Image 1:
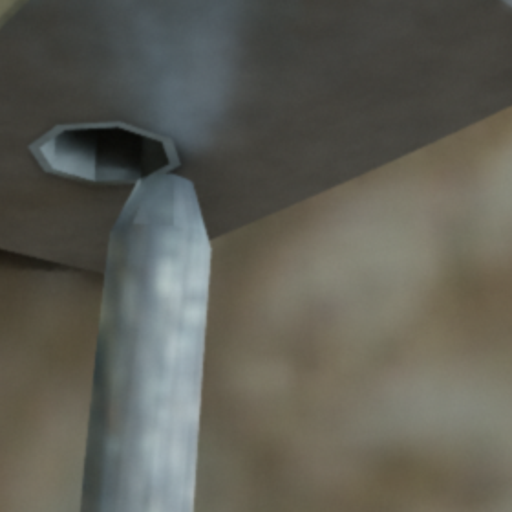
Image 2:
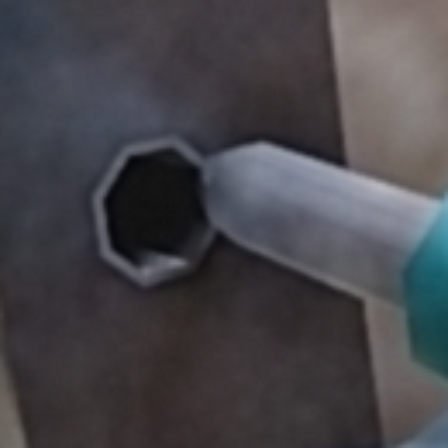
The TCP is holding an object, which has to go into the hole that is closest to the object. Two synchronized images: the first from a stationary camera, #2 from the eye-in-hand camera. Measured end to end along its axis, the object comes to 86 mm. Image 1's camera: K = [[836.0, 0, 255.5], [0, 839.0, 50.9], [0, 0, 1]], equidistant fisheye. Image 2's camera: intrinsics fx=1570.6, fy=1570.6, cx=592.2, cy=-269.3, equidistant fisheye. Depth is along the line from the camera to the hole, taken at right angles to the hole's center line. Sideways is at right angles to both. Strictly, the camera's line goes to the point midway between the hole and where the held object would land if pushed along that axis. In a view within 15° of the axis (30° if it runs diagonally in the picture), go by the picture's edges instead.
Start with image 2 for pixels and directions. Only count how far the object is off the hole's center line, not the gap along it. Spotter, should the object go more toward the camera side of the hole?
Yes
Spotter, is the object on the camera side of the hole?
No
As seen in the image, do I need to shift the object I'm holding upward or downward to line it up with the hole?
downward
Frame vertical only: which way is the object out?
Toward the top
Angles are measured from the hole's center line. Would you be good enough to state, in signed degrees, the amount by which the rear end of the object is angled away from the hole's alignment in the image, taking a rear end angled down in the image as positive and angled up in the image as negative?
+4.6°
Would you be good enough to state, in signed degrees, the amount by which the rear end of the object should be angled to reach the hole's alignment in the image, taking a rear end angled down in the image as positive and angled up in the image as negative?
-4.6°
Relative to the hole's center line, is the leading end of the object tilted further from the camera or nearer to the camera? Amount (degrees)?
2.1 deg further
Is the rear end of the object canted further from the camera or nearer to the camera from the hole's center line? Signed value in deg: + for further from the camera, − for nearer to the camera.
-2.1
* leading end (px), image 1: (167, 182)
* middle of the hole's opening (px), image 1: (105, 156)
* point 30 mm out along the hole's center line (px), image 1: (97, 480)
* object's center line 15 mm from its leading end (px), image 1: (152, 335)
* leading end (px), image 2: (217, 180)
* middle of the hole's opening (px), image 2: (158, 210)
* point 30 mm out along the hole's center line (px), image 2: (357, 265)
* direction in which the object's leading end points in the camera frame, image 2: [-0.69, 0.03, 0.72]
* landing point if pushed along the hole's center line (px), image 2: (206, 177)
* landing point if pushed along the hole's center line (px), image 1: (167, 165)
